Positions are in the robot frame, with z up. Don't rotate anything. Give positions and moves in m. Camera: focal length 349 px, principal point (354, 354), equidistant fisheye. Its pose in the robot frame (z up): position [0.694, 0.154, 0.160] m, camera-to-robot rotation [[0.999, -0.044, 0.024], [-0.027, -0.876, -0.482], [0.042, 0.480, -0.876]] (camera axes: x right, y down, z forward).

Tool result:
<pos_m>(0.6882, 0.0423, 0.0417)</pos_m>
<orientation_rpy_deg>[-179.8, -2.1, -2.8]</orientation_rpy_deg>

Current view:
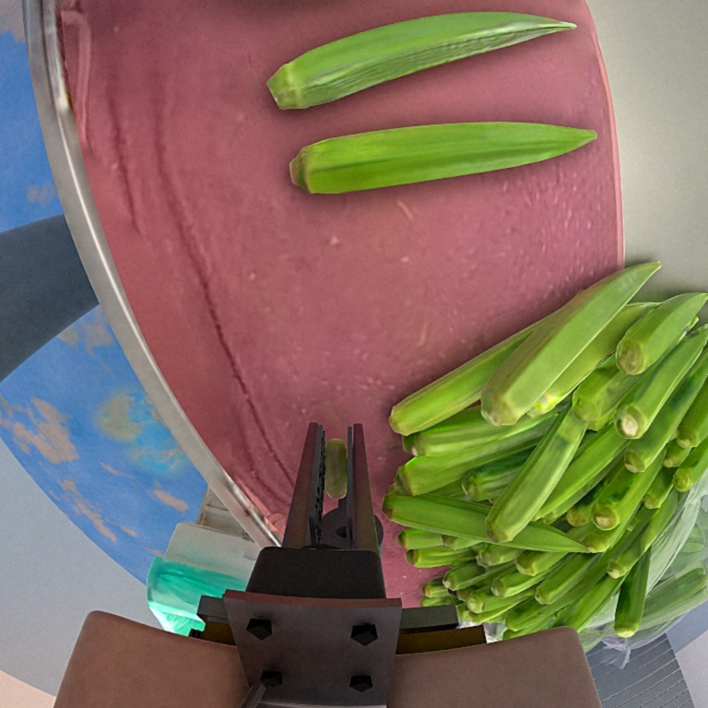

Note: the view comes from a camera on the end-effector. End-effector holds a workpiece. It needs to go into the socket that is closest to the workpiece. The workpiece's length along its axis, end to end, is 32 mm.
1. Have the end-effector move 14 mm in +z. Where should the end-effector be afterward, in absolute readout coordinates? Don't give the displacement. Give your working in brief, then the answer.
Now at (0.6882, 0.0423, 0.0417)
Move by (0.0000, 0.0000, 0.0140)
x: 0.6882 + 0.0000 = 0.6882
y: 0.0423 + 0.0000 = 0.0423
z: 0.0417 + 0.0140 = 0.0557
Answer: (0.6882, 0.0423, 0.0557)
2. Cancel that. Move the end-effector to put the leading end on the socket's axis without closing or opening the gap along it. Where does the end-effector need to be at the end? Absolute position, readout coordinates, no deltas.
(0.6930, 0.0423, 0.0492)
